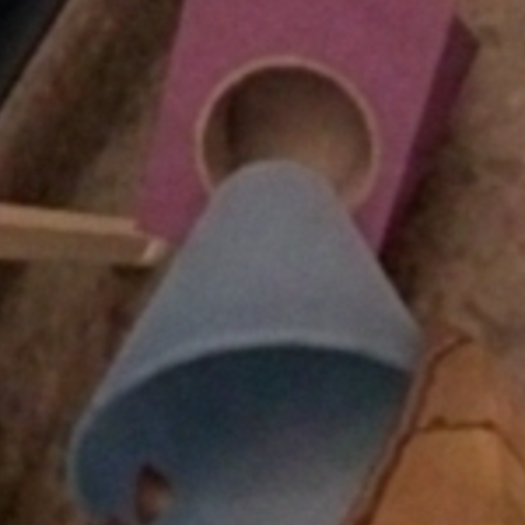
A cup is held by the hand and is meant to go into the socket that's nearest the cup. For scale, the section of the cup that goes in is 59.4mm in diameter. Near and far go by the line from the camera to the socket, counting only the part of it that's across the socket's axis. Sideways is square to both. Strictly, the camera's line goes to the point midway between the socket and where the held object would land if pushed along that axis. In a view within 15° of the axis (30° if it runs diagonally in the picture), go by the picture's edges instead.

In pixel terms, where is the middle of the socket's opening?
[286, 149]

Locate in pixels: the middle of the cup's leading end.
[274, 210]

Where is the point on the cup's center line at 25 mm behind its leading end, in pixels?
[275, 260]

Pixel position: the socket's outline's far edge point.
[252, 222]

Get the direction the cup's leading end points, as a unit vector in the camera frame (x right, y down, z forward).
[-0.07, -0.48, 0.87]

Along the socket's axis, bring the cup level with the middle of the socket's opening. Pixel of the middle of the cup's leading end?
[281, 194]

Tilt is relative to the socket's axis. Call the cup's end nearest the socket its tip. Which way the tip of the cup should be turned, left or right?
It should be turned to the right.

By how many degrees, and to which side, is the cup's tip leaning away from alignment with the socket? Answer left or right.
14 degrees, left

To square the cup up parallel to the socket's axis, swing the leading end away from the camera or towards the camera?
away

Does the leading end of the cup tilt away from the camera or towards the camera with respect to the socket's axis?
towards

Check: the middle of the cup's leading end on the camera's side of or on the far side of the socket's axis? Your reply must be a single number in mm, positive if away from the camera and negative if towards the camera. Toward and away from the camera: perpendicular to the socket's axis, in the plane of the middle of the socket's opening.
16

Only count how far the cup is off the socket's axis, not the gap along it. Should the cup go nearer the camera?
Yes
